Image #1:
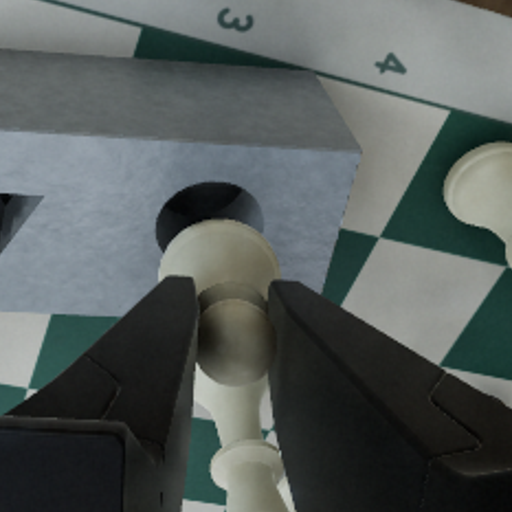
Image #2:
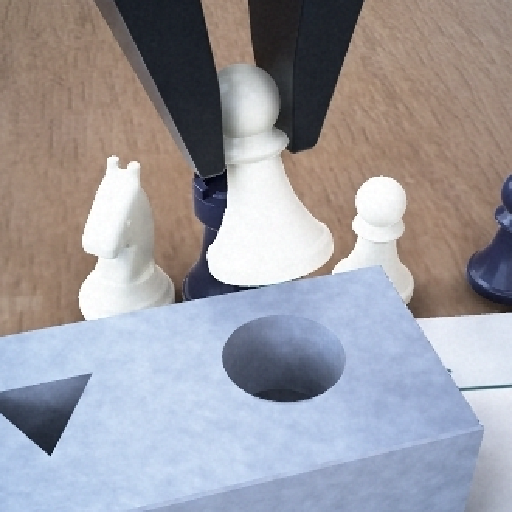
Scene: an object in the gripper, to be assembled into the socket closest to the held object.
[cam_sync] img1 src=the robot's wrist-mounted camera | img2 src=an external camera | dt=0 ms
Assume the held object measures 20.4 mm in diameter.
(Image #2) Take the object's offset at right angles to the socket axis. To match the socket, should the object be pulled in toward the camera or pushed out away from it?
Pulled in
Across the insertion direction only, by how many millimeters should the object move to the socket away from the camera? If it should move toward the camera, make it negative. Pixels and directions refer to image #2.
-3 mm
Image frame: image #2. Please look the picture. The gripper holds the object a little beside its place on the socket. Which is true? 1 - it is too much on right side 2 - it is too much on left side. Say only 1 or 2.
2
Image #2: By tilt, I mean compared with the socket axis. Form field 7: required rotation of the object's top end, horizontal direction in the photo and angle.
Right, 12°
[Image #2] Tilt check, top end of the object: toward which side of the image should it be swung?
Right
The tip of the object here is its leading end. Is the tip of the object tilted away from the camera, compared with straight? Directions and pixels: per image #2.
No
